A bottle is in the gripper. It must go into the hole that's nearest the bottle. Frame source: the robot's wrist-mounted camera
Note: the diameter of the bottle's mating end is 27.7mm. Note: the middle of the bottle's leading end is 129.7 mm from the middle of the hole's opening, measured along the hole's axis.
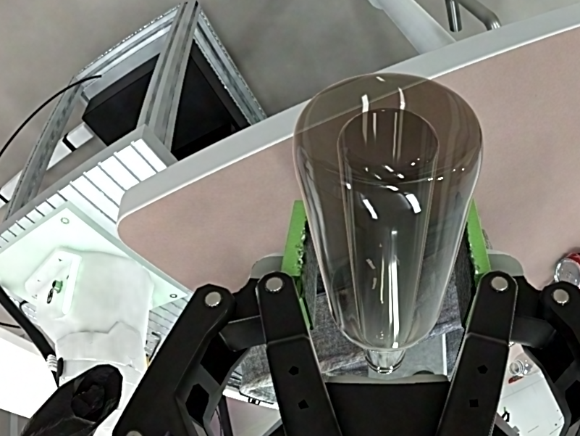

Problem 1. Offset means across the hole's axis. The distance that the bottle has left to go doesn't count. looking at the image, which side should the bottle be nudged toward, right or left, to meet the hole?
right
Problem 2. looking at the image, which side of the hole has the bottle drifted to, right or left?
left
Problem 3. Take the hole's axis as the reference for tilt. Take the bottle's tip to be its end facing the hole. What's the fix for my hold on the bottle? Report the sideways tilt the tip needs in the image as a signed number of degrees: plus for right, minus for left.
13.3°
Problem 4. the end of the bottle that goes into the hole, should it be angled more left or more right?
right
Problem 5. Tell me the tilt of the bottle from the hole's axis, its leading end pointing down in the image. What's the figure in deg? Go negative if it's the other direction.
5.6
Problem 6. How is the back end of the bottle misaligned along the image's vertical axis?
Tilted up
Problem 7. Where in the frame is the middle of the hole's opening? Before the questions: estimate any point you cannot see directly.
[419, 381]
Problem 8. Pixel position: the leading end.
[384, 357]
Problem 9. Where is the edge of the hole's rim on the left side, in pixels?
[402, 382]
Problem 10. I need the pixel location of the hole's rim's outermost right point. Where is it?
[436, 380]
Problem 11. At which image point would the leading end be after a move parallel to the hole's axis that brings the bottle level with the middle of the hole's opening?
[414, 381]
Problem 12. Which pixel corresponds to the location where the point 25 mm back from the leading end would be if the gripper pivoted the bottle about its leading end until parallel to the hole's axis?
[375, 349]
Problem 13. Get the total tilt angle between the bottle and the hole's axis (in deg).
14.5
